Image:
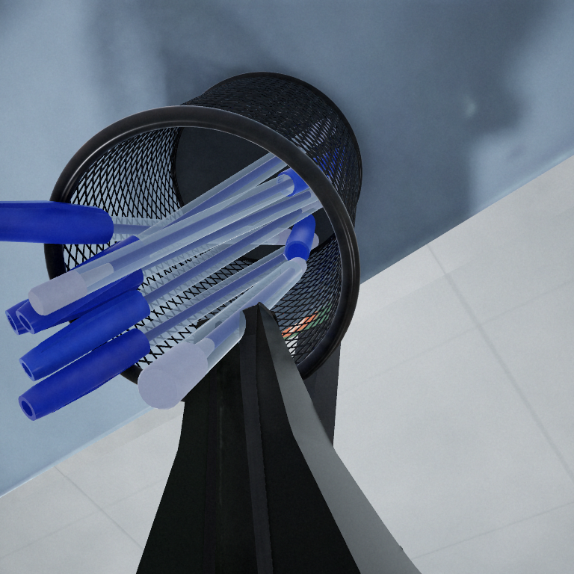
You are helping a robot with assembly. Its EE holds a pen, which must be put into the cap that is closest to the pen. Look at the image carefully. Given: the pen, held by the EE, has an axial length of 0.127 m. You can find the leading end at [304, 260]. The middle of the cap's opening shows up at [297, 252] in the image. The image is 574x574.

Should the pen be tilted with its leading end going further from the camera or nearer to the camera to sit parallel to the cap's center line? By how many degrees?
11 degrees nearer
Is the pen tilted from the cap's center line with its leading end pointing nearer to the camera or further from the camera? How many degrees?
11 degrees further
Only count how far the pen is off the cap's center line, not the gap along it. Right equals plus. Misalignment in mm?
3.4 mm
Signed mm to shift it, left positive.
3.4 mm
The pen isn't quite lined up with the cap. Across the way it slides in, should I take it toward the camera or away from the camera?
toward
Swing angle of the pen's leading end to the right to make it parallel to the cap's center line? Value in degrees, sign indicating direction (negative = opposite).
-8
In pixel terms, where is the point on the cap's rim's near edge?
[299, 243]
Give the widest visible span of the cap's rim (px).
20
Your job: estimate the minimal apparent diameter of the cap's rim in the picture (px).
18
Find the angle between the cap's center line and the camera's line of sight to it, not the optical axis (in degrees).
22
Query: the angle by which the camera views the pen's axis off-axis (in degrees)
14
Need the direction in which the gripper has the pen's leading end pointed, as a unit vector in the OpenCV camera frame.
[0.21, -0.20, 0.96]
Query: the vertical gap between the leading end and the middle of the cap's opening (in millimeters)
3.3
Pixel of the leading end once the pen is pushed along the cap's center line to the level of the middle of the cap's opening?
[305, 257]
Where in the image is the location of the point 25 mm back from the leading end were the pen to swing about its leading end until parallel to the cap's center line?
[297, 288]
